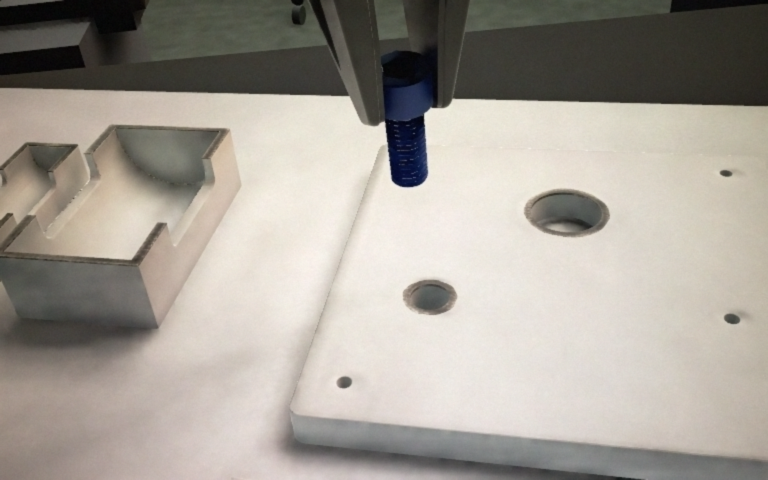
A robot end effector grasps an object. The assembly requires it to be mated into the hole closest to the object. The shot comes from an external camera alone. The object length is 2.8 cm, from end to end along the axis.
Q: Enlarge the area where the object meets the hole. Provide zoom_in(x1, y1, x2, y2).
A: zoom_in(330, 0, 720, 390)
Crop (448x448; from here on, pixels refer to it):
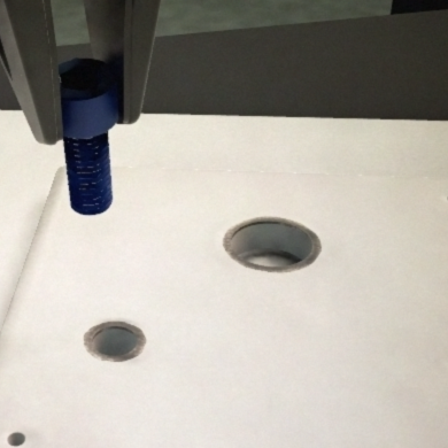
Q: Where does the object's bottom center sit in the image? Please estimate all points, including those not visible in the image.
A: [91, 203]
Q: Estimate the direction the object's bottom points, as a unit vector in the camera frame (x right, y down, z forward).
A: [0.09, 0.69, 0.72]
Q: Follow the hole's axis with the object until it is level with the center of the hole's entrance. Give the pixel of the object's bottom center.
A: [99, 330]
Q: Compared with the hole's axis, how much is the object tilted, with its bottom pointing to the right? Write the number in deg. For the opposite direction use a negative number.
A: 1
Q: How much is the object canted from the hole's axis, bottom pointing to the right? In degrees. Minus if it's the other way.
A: 1
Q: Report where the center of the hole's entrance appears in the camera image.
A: [114, 340]
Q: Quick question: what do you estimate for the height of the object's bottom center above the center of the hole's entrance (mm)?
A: 31.7 mm
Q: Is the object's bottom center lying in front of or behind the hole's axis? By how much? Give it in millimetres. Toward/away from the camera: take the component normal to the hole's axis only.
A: Behind, 3.5 mm
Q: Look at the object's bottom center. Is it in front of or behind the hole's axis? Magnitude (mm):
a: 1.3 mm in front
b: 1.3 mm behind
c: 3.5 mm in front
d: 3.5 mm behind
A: d
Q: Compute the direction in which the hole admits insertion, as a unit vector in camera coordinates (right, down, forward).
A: [0.07, 0.80, 0.60]
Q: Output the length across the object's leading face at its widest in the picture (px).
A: 43 px
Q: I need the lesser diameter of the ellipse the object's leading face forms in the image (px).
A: 28 px
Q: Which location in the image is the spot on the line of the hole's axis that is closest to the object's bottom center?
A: [108, 212]
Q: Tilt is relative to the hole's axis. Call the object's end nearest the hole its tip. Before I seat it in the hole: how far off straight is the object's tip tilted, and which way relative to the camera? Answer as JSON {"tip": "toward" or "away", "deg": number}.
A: {"tip": "away", "deg": 9}
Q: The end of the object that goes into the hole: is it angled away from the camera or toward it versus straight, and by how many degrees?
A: Away from the camera, 9°
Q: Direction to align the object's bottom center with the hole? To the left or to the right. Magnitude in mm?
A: Right, 3.0 mm
